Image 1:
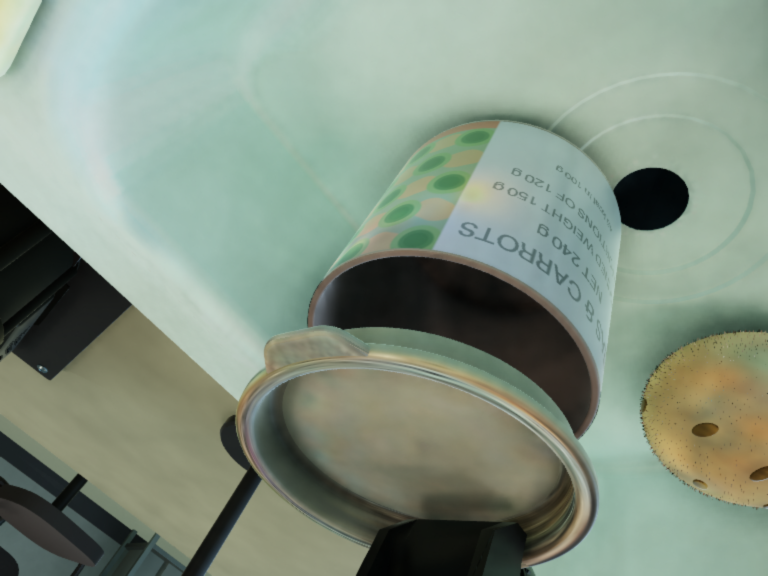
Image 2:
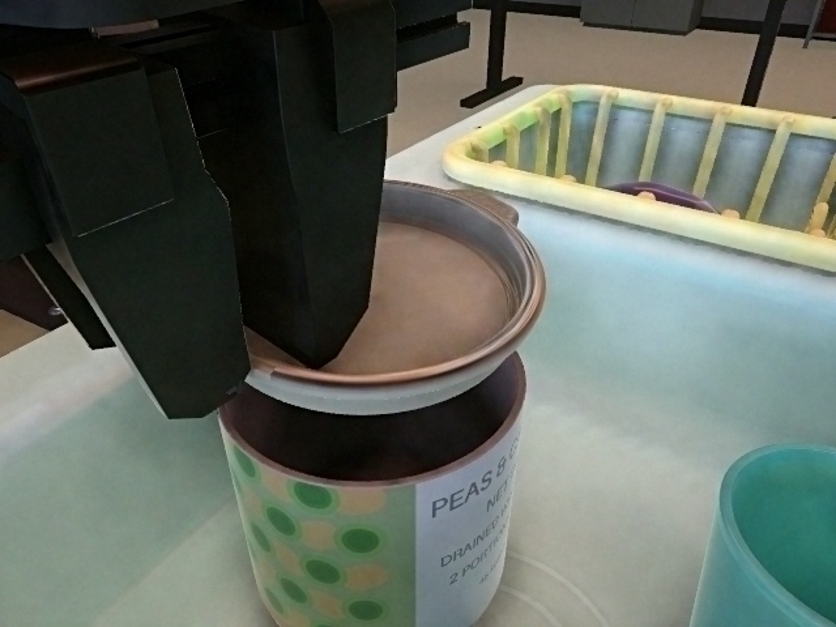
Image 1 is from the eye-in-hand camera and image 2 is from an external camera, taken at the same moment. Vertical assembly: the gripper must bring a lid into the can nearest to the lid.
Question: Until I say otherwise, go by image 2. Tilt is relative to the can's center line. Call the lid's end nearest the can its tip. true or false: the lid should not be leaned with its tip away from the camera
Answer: true

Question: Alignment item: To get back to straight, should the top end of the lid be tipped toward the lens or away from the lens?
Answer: The top end should be tipped 6° away from the lens.

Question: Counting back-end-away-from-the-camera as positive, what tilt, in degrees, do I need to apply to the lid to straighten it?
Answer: 6 degrees

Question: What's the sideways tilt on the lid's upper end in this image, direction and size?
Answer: Right, 2°
